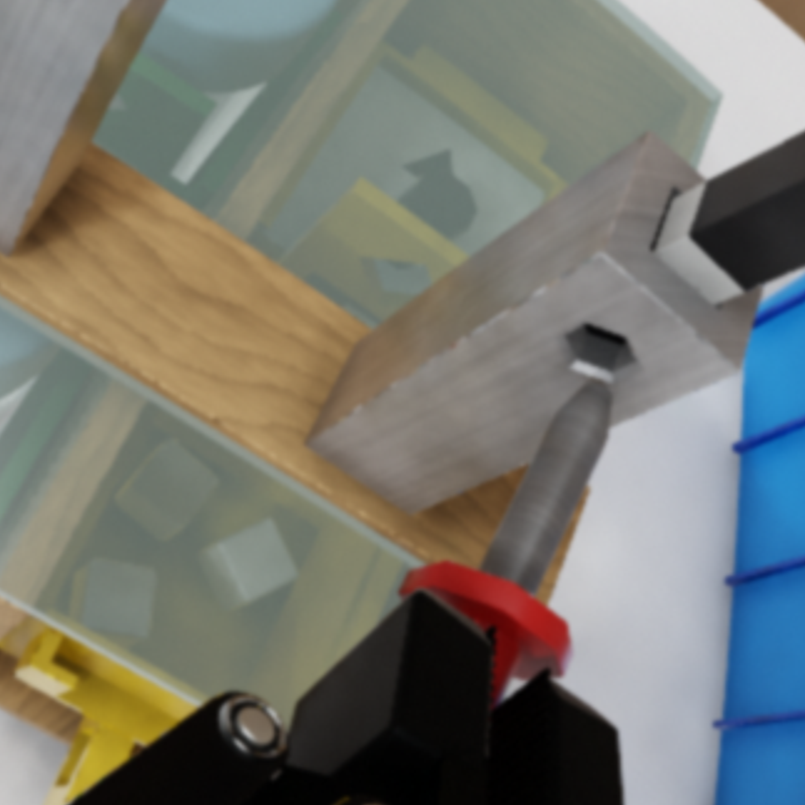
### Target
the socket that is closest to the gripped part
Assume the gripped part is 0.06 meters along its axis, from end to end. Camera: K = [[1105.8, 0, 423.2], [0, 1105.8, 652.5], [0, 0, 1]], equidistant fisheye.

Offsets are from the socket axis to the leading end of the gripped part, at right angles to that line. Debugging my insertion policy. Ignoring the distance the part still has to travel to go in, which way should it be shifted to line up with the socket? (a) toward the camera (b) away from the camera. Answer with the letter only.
b
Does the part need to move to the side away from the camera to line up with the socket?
Yes
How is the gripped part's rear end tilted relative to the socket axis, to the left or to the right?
left
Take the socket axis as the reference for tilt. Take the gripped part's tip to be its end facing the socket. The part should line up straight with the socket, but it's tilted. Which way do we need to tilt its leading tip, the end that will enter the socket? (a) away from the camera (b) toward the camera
a
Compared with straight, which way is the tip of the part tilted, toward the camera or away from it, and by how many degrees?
Toward the camera, 2°
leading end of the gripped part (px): (598, 390)
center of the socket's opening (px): (598, 353)
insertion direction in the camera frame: [0.36, -0.87, 0.33]
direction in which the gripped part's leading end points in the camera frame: [0.43, -0.85, 0.30]
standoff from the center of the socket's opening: 5.3 mm
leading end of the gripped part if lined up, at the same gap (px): (584, 390)
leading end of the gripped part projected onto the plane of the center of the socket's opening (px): (612, 353)
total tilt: 5°
